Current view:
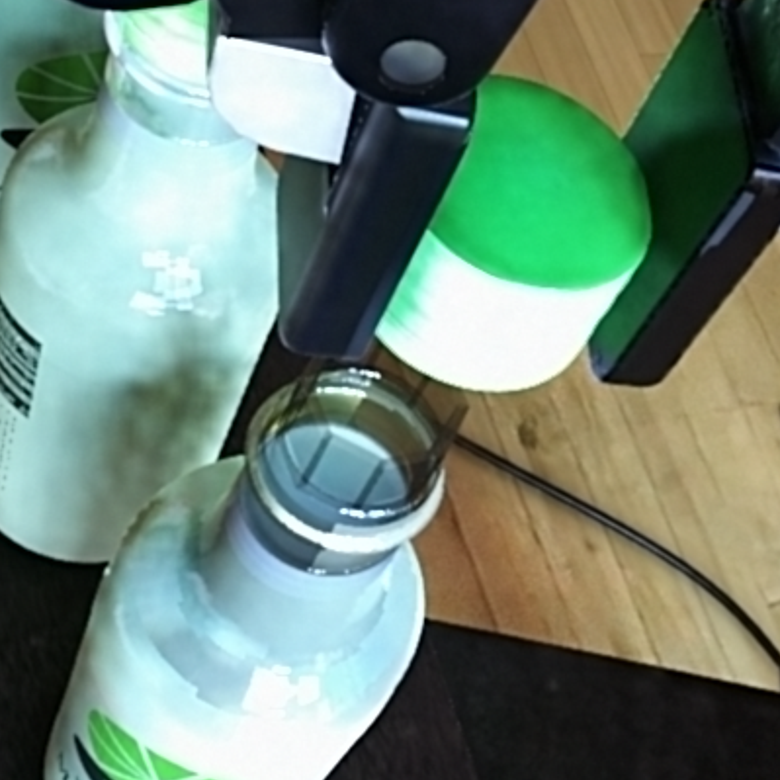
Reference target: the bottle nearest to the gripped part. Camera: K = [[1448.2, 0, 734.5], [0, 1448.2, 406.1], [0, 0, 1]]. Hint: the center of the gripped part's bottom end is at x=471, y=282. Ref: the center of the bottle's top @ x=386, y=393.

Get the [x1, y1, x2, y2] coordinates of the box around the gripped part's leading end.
[344, 180, 588, 391]
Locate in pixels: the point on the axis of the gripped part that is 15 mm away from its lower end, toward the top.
x=521, y=195
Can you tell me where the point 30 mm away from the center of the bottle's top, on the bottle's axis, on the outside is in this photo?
x=464, y=254
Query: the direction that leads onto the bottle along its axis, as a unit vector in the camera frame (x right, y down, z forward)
[-0.45, 0.48, 0.75]
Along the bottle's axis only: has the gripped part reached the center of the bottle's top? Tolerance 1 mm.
no
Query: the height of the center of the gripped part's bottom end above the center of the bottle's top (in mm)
32 mm
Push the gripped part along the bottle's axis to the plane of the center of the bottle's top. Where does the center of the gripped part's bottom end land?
x=386, y=428
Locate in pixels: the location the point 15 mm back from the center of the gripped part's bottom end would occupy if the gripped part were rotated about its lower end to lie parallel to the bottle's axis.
x=521, y=196
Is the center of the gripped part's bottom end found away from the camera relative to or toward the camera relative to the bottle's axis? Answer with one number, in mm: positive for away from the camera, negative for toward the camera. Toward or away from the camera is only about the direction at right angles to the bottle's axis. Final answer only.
-4
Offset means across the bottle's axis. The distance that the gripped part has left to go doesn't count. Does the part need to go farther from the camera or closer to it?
Farther from the camera, by 4 mm.
